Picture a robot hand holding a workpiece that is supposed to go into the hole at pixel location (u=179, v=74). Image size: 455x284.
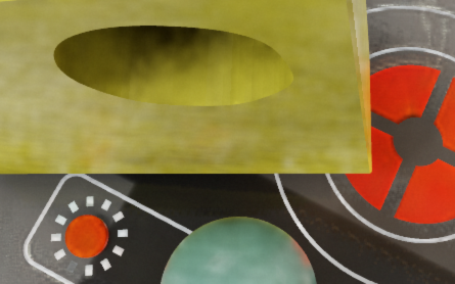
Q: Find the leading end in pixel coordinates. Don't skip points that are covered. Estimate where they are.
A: (241, 216)
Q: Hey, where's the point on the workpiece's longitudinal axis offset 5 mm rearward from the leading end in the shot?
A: (240, 250)
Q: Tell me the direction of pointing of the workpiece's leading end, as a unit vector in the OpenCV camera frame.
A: [0.03, -0.97, 0.23]
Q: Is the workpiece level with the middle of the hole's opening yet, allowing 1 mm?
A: No
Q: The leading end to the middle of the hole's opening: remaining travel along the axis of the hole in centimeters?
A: 1.60 cm
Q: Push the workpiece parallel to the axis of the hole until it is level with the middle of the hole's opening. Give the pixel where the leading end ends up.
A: (245, 114)
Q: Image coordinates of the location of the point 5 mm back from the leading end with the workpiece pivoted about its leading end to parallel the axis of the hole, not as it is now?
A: (240, 250)
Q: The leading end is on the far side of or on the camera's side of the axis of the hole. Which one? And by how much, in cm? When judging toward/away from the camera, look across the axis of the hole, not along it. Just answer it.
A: 1.81 cm to the far side
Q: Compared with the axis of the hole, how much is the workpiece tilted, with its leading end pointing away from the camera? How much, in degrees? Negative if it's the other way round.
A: -1
